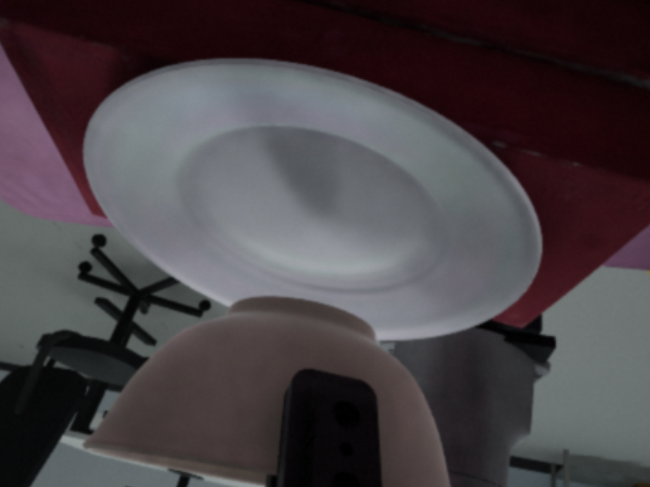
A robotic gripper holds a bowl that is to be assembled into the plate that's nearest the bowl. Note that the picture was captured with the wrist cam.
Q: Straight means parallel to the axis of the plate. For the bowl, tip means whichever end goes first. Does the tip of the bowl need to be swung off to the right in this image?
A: Yes.
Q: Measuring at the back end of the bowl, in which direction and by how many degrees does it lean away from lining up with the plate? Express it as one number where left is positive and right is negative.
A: -4°
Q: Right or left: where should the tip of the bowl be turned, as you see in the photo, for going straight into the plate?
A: right
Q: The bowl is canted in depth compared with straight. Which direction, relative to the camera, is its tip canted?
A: Toward the camera
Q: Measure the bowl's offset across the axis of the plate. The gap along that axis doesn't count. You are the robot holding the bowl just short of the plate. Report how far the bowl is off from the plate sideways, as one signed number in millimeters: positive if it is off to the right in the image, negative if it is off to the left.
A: +7.9 mm
